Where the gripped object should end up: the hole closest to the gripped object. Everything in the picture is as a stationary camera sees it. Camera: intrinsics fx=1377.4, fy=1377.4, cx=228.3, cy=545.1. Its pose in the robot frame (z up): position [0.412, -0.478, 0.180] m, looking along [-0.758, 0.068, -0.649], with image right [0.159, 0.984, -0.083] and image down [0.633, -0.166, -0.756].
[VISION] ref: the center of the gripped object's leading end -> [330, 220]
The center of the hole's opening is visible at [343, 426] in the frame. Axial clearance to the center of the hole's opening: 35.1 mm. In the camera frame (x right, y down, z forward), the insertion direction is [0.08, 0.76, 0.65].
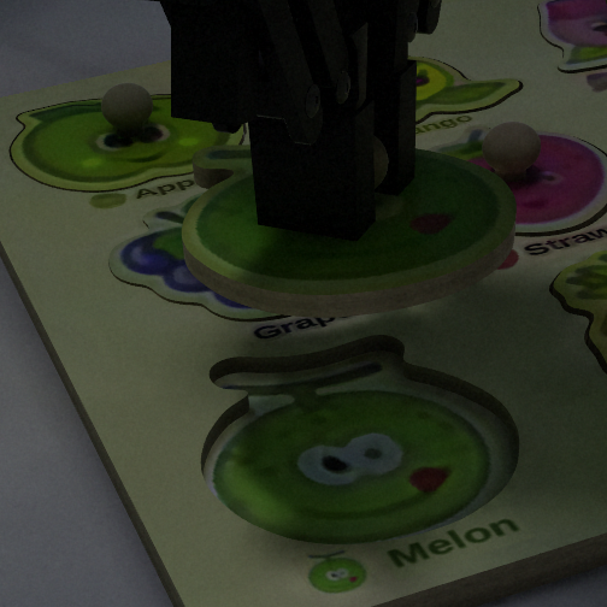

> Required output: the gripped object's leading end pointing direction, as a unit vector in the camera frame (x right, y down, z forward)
[0.08, 0.76, 0.64]
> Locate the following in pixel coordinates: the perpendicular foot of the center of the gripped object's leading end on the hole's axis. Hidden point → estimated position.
[336, 250]
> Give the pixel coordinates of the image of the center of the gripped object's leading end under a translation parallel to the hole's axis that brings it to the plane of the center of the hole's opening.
[337, 394]
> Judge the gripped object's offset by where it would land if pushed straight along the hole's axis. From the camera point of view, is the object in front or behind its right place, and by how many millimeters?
Behind, 10.3 mm
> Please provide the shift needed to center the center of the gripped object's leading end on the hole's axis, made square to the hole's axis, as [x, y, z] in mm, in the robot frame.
[10.2, -1.2, 0.0]
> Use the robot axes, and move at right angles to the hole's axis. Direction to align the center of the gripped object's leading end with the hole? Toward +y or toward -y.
-y
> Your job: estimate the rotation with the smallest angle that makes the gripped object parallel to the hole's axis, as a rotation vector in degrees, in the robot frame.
[0, 1, 0]
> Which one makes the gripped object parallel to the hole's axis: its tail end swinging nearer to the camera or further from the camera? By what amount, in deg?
Nearer, 1°
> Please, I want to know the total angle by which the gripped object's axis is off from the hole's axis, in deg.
1°
